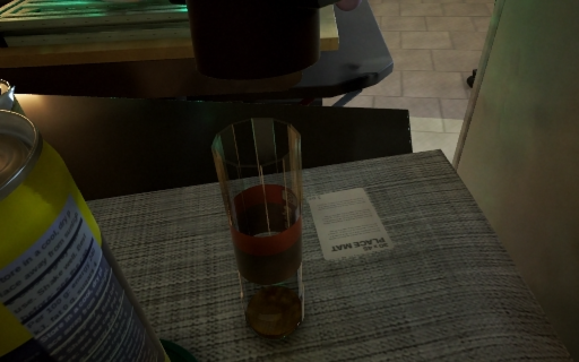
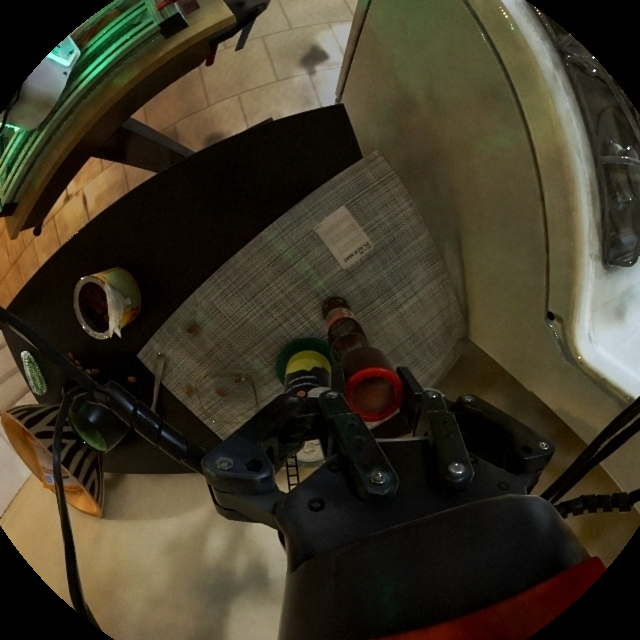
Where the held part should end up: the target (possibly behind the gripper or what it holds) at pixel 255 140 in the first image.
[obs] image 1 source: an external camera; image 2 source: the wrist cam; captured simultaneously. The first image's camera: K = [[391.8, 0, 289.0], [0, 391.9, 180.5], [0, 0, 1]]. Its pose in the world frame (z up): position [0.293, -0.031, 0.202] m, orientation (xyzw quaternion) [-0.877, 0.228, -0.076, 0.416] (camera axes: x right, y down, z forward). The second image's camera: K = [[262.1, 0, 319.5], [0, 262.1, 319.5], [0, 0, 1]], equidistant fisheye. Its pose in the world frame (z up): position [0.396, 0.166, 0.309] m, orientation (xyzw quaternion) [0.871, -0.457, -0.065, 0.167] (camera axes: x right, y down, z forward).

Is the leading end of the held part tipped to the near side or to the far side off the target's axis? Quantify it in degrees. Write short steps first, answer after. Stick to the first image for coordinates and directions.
Leading end at (258, 60)
10 mm back along its center line: (254, 26)
If it were straight, that would be at (255, 28)
The difference has a component of 1.6 px to the far side
At about 1.14 px/mm, that's 1.6 / 1.14 = 1.4 mm
Its rear end leans asin(1.4 / 10) = 8° that way, so its leading end points to the near side
Answer: Near side, 8°

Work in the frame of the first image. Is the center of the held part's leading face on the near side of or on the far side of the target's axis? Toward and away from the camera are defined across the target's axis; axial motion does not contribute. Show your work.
The first image: leading end at (258, 60), target at (255, 140)
The second image: leading end at (364, 371), target at (350, 350)
Let g be the gap along the axis, d the offset away from the first image's camera, and s the offset to the right in the first image
s ≈ 4.2 mm
In the first image it looks 24.4 mm out along the axis: 0.83 g + 0.55 d - 0.01 s = 24.4
In the second image it looks 17.7 mm out along the axis: 0.48 g - 0.84 d - 0.25 s = 17.7
Solving: g = 32.1 mm, d = -4.0 mm
Answer: Near side

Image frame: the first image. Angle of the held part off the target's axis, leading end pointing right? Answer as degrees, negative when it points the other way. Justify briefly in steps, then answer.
Leading end at (258, 60)
10 mm back along its center line: (254, 26)
If it were straight, that would be at (255, 28)
The difference has a component of 0.0 px right
At about 3.38 px/mm, that's 0.0 / 3.38 = 0.0 mm
Its rear end leans asin(0.0 / 10) = 0° that way
Answer: 0
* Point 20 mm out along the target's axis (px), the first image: (249, 91)
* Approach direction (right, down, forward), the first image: [0.06, 0.76, 0.64]
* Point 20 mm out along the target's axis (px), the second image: (354, 362)
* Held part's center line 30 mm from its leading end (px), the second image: (370, 392)
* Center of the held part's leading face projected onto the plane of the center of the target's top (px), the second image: (357, 351)
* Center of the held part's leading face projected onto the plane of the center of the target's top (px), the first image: (267, 145)

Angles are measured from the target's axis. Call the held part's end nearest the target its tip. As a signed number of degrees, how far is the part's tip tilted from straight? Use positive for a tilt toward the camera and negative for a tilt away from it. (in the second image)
-8°

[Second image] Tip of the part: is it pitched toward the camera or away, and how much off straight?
Away, 8°

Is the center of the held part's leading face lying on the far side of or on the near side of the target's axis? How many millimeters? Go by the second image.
Far side, 2.8 mm

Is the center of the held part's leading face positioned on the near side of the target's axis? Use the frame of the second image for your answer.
No
